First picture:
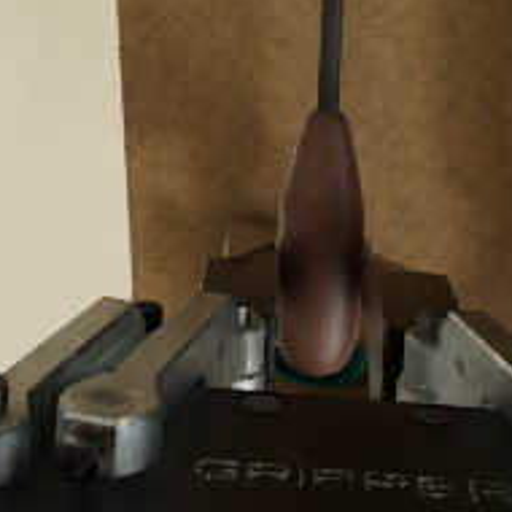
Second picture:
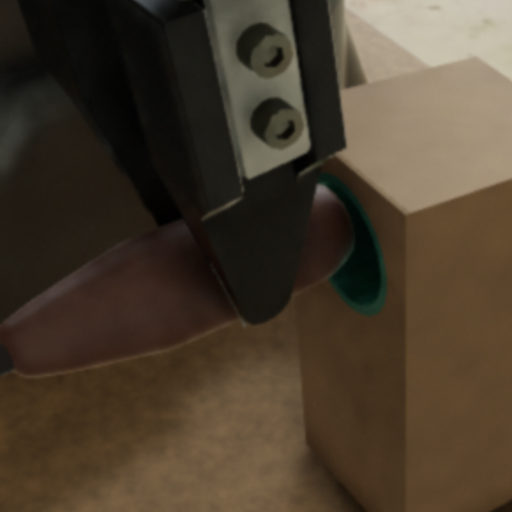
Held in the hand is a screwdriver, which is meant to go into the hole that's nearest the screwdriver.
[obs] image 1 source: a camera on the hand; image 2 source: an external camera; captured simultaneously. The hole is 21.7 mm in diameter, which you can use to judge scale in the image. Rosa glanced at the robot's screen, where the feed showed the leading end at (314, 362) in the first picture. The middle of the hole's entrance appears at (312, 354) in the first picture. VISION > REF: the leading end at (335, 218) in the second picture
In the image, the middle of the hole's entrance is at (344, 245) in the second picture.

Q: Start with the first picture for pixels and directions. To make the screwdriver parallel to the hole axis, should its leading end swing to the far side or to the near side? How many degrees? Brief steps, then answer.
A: Leading end at (314, 362)
50 mm back along its center line: (327, 119)
If it were straight, that would be at (347, 122)
The difference has a component of 0.9 px to the far side
At about 1.49 px/mm, that's 0.9 / 1.49 = 0.6 mm
Its tail end leans asin(0.6 / 50) = 1° that way, so its leading end points to the near side
Answer: 1° to the far side

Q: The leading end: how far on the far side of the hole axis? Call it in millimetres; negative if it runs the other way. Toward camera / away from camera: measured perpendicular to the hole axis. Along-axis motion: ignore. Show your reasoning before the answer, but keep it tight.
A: The first picture: leading end at (314, 362), hole at (312, 354)
The second picture: leading end at (335, 218), hole at (344, 245)
Let g be the gap along the axis, d the offset away from the first picture's camera, and s the offset to the right in the first picture
s ≈ 0.6 mm
In the first picture it looks -1.5 mm out along the axis: 0.88 g + 0.47 d = -1.5
In the second picture it looks -4.6 mm across the axis (down is positive): 0.67 d - 0.74 s = -4.6
Solving: g = 1.6 mm, d = -6.2 mm
Answer: -6.2

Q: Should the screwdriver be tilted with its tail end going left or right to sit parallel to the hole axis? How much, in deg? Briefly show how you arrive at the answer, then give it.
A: Leading end at (314, 362)
50 mm back along its center line: (327, 119)
If it were straight, that would be at (347, 122)
The difference has a component of 20.7 px left
At about 5.07 px/mm, that's 20.7 / 5.07 = 4.1 mm
Its tail end leans asin(4.1 / 50) = 5° that way, so its leading end points right
Answer: 5° right

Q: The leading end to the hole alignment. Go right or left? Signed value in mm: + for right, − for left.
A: -0.6
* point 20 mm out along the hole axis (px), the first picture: (325, 261)
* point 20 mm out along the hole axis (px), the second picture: (230, 284)
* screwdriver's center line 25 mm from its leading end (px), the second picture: (193, 277)
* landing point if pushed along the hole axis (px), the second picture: (344, 215)
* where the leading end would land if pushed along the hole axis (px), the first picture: (313, 370)
